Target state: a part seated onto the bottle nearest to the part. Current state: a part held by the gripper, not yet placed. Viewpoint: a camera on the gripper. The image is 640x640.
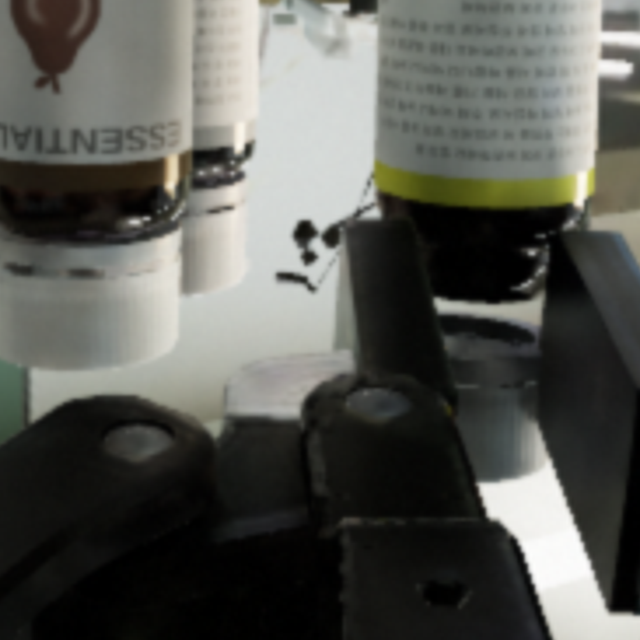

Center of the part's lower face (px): (461, 331)
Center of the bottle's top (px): (479, 284)
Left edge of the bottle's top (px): (405, 281)
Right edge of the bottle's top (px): (553, 288)
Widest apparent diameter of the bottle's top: 146 px
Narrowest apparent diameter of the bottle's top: 37 px
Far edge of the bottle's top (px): (479, 266)
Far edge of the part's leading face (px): (462, 310)
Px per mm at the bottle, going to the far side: 2.3
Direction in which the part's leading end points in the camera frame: [0.05, -0.99, -0.09]
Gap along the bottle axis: 5 mm
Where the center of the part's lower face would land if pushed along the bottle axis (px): (462, 284)
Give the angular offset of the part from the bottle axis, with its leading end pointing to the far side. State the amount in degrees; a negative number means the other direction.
+3
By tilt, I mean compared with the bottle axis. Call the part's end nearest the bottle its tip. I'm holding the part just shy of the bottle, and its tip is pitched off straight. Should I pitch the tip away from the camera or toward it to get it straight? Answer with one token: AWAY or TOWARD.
TOWARD
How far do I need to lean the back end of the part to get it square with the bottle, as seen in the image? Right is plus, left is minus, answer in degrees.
2°
